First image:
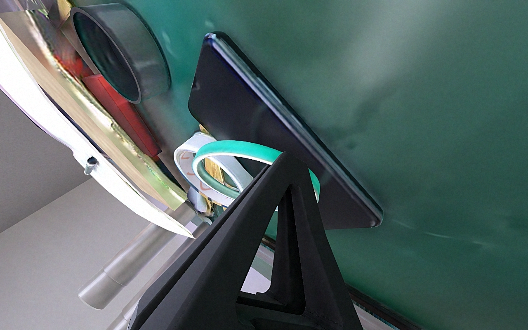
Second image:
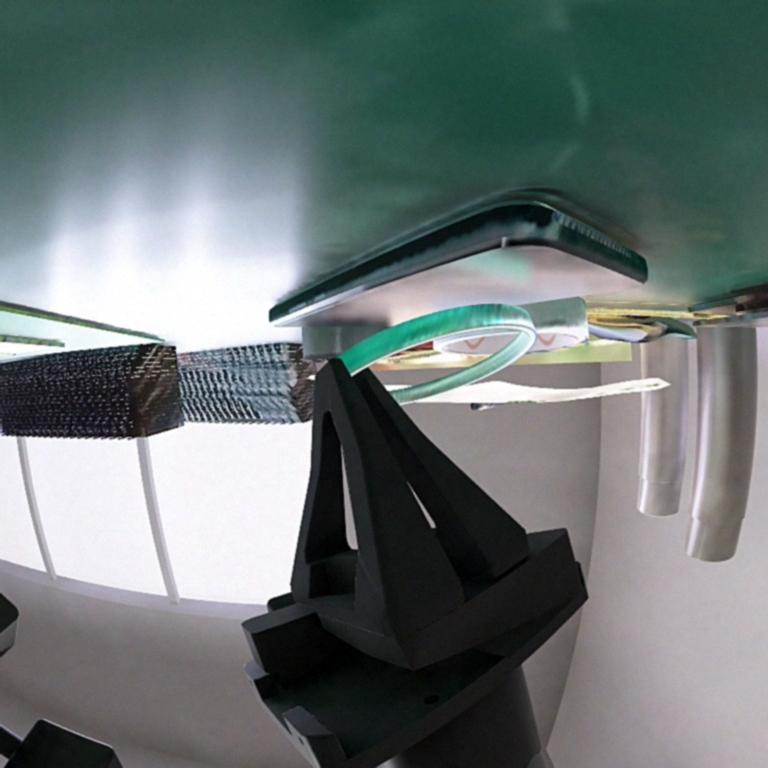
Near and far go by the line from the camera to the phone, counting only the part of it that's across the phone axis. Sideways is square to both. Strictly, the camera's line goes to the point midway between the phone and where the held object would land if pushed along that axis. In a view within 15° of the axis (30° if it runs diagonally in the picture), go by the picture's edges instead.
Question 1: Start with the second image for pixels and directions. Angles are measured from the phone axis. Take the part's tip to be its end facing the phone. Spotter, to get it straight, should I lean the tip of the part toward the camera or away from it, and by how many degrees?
Toward the camera, 17°
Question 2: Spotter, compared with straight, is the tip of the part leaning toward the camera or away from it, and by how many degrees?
Away from the camera, 17°
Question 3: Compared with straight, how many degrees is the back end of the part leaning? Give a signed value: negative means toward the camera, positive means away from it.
-17°
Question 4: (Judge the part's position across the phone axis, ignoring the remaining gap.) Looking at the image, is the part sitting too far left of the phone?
No
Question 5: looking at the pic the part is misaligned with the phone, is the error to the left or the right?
to the right
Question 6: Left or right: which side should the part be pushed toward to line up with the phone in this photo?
left
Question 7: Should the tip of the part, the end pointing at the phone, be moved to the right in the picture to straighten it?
Yes
